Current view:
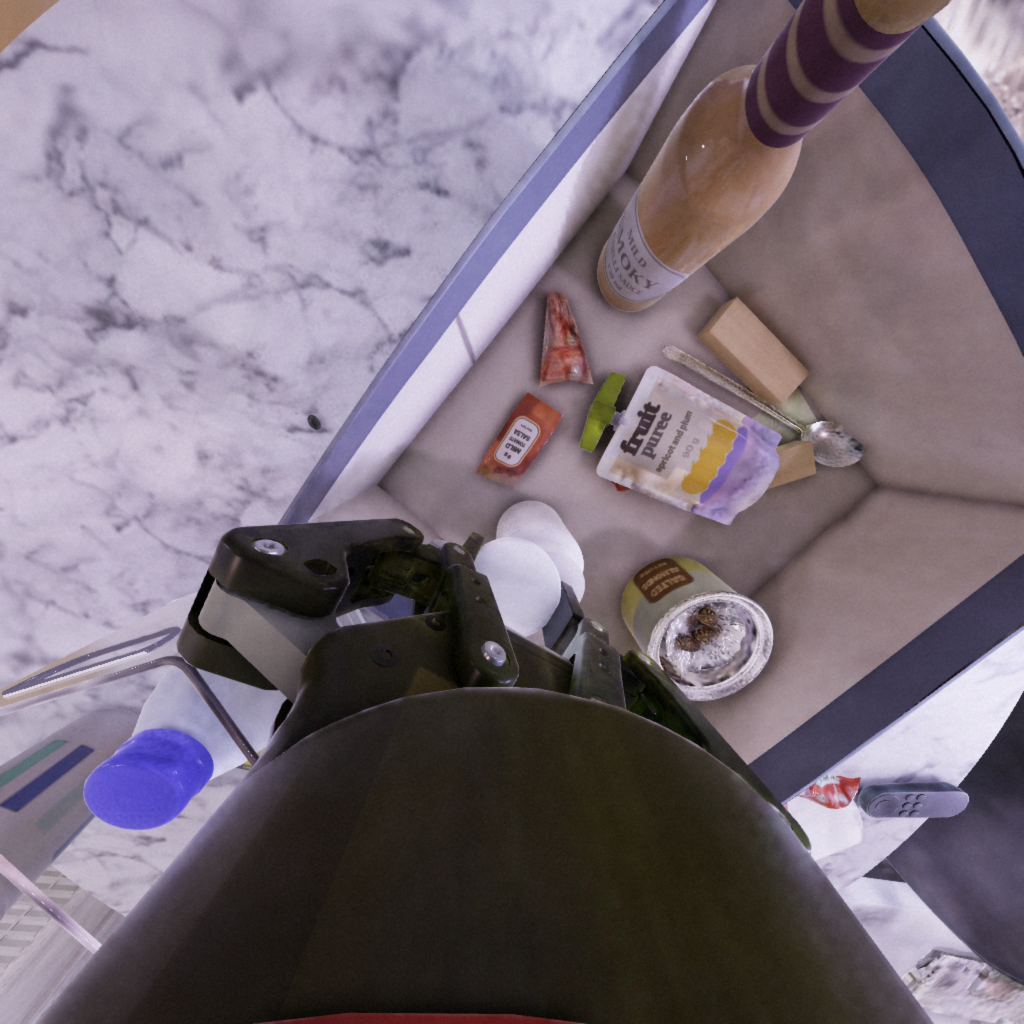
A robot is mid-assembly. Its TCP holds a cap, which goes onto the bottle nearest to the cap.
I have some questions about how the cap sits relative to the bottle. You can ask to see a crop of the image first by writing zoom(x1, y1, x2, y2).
zoom(390, 430, 650, 690)
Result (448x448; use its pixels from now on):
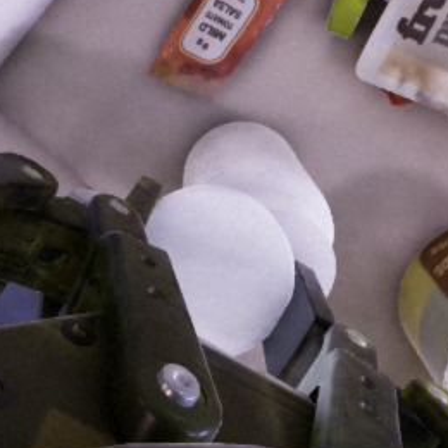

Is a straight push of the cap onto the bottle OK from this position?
No. Swing the cap's tail end 11° away from the camera, pivoting on its leading end. Move the cap 17.5 mm right and 9.8 mm away from the camera. Then guide it straight on.
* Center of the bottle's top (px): [269, 272]
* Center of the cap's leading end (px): [207, 264]
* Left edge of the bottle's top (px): [203, 284]
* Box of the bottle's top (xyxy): [202, 209, 335, 330]
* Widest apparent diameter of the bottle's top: 134 px
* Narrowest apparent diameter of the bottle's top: 120 px
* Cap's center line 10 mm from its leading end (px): [208, 275]
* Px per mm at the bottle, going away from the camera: 3.0
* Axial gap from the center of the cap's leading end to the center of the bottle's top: 6.7 mm
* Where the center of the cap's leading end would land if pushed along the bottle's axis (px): [206, 254]
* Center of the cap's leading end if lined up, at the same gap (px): [272, 283]
